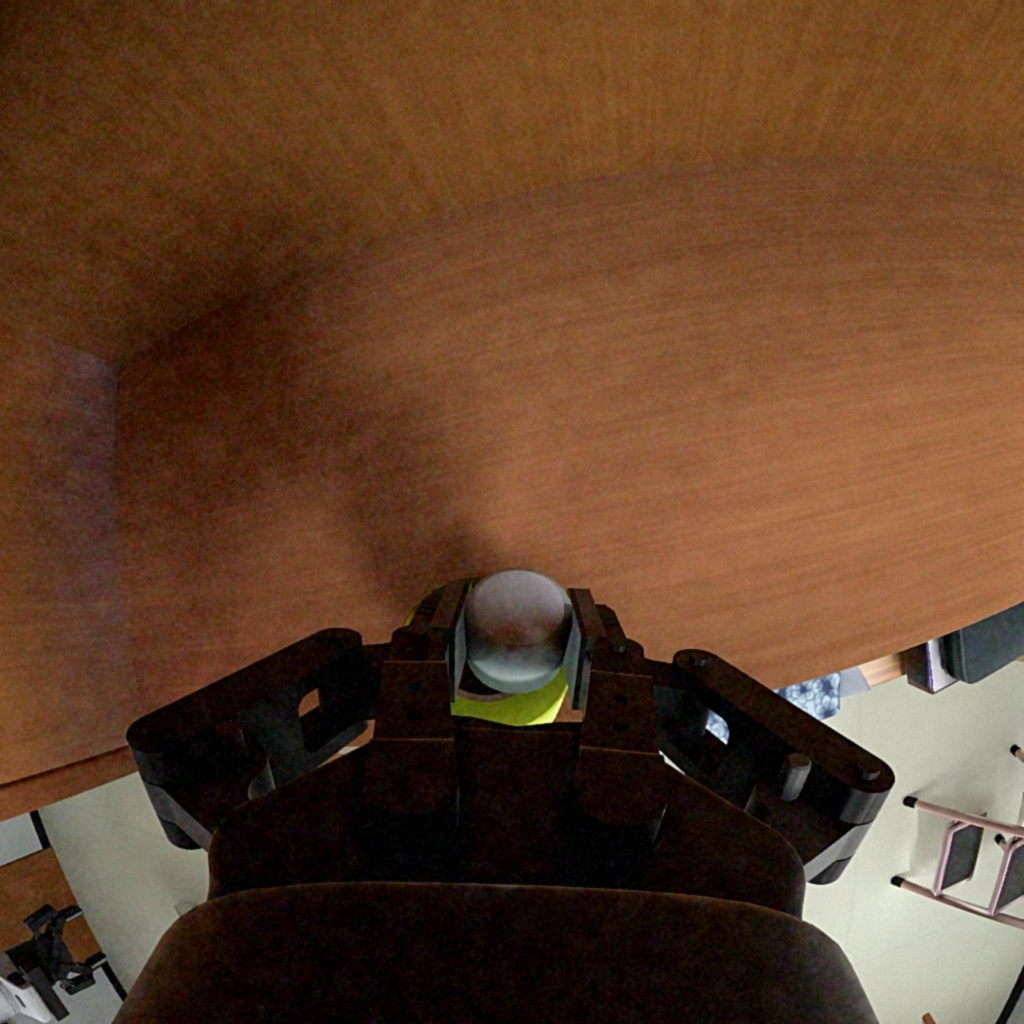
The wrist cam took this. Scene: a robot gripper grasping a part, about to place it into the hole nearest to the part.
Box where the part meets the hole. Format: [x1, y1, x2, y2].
[380, 510, 650, 780]
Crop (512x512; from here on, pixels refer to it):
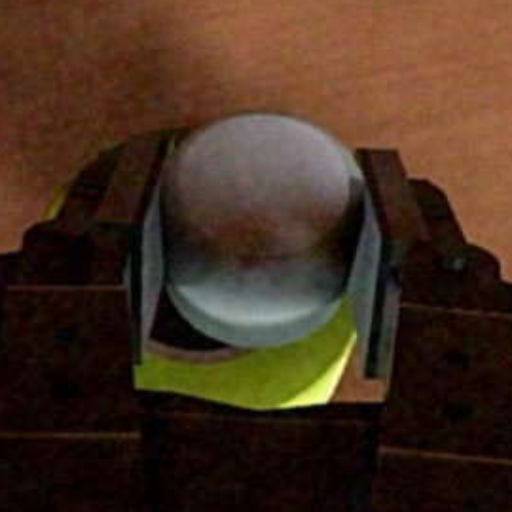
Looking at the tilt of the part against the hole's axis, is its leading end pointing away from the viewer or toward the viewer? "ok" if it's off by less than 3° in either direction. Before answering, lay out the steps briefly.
If it were straight, the part would be seen about 25° from end-on
It's seen about 30° from end-on
Its rear end leans 30 - 25 = 5° away from the viewer, so its leading end points toward the viewer
=> Toward
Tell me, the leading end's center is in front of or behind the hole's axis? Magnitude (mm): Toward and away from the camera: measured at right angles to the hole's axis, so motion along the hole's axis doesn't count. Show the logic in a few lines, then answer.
Leading end at (256, 263), hole at (199, 264)
Gap along the axis ≈ 3.7 mm
Pushed straight in, it lands at (255, 273)
Its miss has a component of 6.0 px toward the viewer
Scale that way ≈ 5.32 px/mm
Offset = 6.0 / 5.32 = 1.1 mm
=> 1.1 mm in front
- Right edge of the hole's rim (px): (293, 268)
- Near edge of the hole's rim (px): (193, 351)
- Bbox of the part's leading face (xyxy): [162, 187, 349, 348]
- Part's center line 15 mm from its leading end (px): (261, 215)
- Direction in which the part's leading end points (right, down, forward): [-0.04, 0.71, 0.70]
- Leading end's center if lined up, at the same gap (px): (199, 254)
